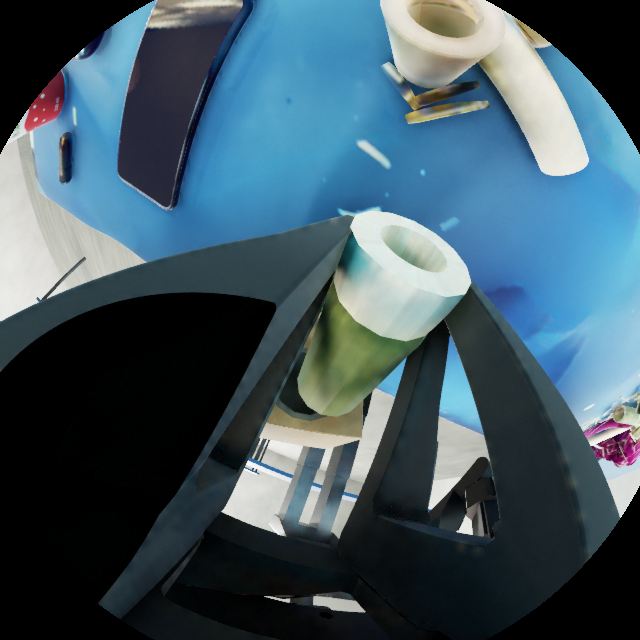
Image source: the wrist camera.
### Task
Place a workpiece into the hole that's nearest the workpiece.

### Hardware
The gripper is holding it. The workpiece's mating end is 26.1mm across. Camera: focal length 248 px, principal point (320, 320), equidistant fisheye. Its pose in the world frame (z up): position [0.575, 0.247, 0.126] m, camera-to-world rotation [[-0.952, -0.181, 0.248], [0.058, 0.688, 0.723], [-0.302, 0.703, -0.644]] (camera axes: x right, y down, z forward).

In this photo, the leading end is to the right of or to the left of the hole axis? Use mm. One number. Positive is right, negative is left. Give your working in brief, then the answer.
Leading end at (330, 384), hole at (306, 382)
Gap along the axis ≈ 8.3 mm
Pushed straight in, it lands at (322, 391)
Its miss has a component of 16.9 px right
Scale that way ≈ 2.32 px/mm
Offset = 16.9 / 2.32 = 7.3 mm
Answer: 7.3

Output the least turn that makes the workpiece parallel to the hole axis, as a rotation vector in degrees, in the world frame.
[-1, 0, -8]

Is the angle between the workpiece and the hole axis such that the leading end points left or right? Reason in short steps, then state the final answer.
Leading end at (330, 384)
50 mm back along its center line: (386, 294)
If it were straight, that would be at (412, 309)
The difference has a component of 22.9 px left
At about 3.57 px/mm, that's 22.9 / 3.57 = 6.4 mm
Its back end leans asin(6.4 / 50) = 7° that way, so its leading end points right
Answer: Right

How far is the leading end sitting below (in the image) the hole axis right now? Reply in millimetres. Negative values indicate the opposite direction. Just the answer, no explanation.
3.1

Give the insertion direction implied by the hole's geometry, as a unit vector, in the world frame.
[0.42, 0.91, 0.00]

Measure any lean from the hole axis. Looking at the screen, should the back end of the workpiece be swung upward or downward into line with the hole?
downward

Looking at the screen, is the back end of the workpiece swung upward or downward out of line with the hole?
upward

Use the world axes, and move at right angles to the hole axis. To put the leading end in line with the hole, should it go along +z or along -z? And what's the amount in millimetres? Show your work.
Move right ≈ -7.3 mm, along [-0.86, 0.40, -0.32]
Move toward the bottom of the picture ≈ -3.1 mm, along [-0.29, 0.14, 0.95]
z: -7.3 × -0.32 + -3.1 × 0.95 = -0.6 mm
Answer: 0.6 mm -z

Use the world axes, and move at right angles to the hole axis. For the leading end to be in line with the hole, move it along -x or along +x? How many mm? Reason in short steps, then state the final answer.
Move right ≈ -7.3 mm, along [-0.86, 0.40, -0.32]
Move toward the bottom of the picture ≈ -3.1 mm, along [-0.29, 0.14, 0.95]
x: -7.3 × -0.86 + -3.1 × -0.29 = 7.2 mm
Answer: 7.2 mm +x

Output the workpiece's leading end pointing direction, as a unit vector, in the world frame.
[0.29, 0.96, 0.01]
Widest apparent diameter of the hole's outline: 66 px
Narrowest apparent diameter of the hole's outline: 58 px
